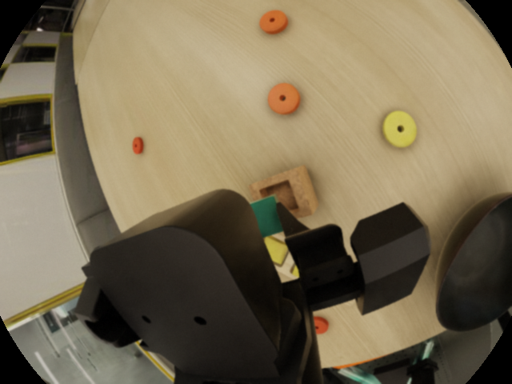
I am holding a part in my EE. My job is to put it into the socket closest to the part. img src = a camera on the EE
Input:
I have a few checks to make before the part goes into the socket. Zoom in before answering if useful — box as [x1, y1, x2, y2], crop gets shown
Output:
[210, 130, 310, 230]
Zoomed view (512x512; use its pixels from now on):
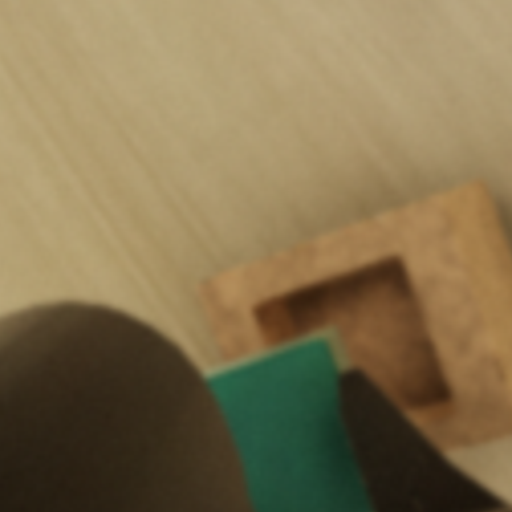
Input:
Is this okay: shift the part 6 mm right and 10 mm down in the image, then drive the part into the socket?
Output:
Not yet. That move goes the wrong way. Swing the part's back end 17° left and 9° down in the image, pivoting on its leading end. Move the part 6 mm right and 10 mm up in the image. Then push it straight in.
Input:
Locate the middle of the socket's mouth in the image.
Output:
(351, 358)
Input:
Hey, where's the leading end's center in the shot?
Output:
(283, 430)
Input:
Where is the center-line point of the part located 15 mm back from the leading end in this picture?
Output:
(272, 446)
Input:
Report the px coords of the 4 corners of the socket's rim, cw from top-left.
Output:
(250, 305), (400, 253), (457, 414), (305, 454)
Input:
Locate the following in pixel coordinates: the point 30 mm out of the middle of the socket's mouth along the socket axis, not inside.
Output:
(290, 401)
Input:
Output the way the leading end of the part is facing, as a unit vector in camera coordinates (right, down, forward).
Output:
[0.18, -0.08, 0.98]
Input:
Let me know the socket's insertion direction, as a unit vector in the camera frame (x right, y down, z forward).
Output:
[0.46, -0.22, 0.86]
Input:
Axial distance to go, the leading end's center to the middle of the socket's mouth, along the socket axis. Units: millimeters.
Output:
19 mm
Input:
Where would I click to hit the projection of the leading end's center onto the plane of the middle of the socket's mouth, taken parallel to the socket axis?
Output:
(321, 402)
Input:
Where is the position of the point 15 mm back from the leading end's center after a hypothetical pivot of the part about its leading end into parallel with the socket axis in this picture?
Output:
(248, 456)
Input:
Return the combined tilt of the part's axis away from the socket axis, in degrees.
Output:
19
